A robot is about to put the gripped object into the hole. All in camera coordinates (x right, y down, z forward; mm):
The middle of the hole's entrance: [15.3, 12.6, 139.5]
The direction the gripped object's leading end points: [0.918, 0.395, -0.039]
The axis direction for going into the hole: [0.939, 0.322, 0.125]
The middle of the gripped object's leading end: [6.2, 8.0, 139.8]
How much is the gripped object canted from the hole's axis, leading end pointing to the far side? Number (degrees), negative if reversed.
-9

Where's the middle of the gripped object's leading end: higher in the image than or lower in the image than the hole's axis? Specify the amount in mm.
higher, 1.4 mm

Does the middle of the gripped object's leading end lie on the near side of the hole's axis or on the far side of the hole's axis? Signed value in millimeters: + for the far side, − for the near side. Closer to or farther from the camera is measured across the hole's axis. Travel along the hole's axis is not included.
1.5

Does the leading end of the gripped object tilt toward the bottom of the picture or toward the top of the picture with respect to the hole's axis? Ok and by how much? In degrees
down, 5°
